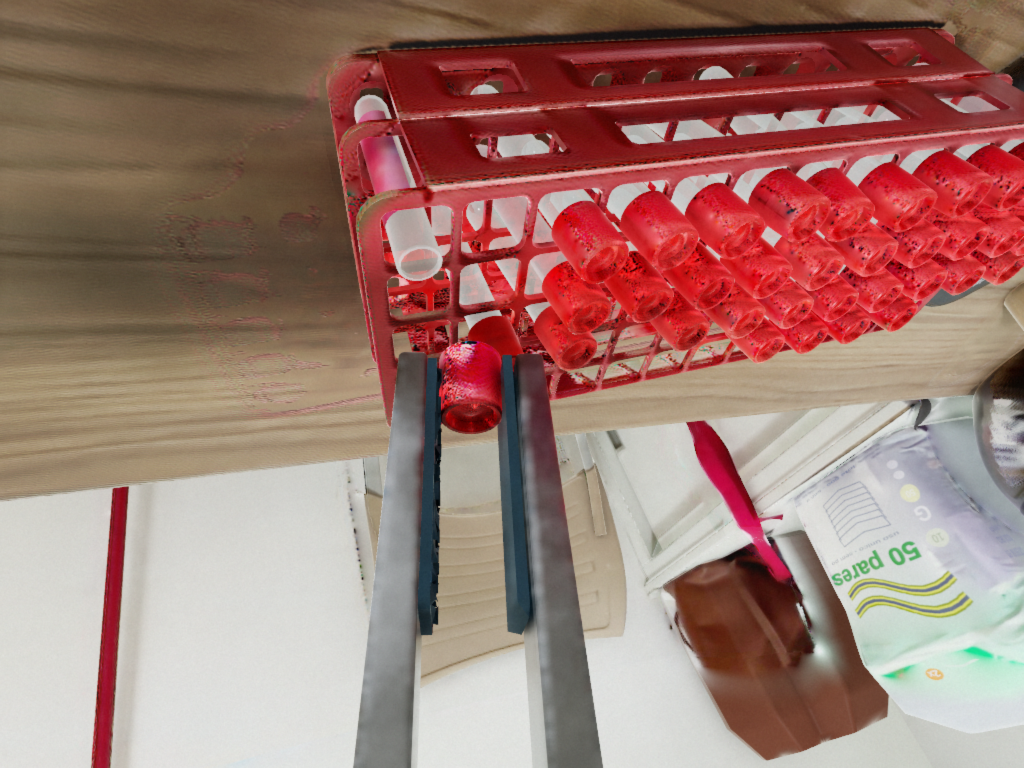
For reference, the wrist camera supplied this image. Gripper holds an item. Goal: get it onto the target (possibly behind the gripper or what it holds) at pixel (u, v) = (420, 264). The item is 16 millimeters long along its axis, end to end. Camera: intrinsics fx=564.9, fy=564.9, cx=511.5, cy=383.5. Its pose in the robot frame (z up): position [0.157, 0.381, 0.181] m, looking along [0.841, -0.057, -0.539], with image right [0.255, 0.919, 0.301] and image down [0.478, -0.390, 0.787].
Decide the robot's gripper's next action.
Swing the item's back end 14° right and 4° away from the camera, pivoting on its leading end. Shift the item 4.2 mm left and 10.5 mm towards the camera. Then guide it straight on.
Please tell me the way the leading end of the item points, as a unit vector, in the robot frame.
[0.11, 0.22, -0.97]
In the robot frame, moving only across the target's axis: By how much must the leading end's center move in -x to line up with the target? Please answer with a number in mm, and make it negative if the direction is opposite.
11.0
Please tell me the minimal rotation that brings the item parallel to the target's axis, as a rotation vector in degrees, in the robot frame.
[-13, 6, 0]
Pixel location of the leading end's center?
(470, 360)
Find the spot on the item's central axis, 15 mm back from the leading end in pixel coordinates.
(471, 413)
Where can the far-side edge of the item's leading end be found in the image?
(475, 378)
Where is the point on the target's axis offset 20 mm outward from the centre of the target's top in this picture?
(439, 324)
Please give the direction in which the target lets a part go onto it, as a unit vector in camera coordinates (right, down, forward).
[-0.30, -0.79, 0.54]
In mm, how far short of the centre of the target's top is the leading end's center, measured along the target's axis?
24.3 mm
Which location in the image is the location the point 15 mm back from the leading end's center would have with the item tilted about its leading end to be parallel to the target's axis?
(488, 412)
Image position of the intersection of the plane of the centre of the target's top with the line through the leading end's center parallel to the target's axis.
(445, 288)
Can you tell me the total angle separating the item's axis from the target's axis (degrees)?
14°
